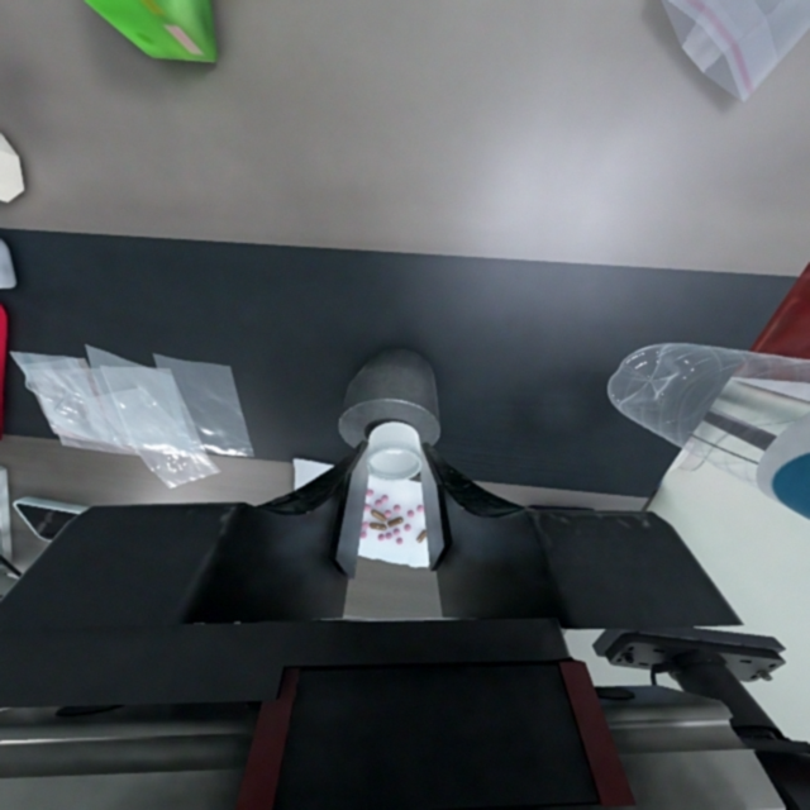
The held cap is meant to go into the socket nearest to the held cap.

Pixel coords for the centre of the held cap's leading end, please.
(394,438)
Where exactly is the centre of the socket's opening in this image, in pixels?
(389,433)
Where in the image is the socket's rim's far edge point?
(389,447)
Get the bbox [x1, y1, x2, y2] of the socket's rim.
[364, 418, 415, 446]
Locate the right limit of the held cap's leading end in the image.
(418,439)
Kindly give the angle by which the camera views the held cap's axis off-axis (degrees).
49
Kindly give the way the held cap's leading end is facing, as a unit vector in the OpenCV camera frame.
[-0.02, -0.65, 0.76]
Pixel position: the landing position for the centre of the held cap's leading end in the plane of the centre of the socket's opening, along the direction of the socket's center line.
(394,433)
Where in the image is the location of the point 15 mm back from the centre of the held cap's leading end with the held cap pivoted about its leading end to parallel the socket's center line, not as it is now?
(392,459)
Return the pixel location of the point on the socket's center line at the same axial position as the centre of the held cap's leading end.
(389,438)
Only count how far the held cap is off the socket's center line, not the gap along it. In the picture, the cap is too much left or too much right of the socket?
Too much right
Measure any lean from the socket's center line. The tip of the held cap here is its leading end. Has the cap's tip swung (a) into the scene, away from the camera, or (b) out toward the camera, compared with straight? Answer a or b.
a
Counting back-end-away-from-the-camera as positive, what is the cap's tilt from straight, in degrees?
-8 degrees
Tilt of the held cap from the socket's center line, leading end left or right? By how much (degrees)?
1 degree left
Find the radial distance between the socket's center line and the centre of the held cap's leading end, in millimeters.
3.0
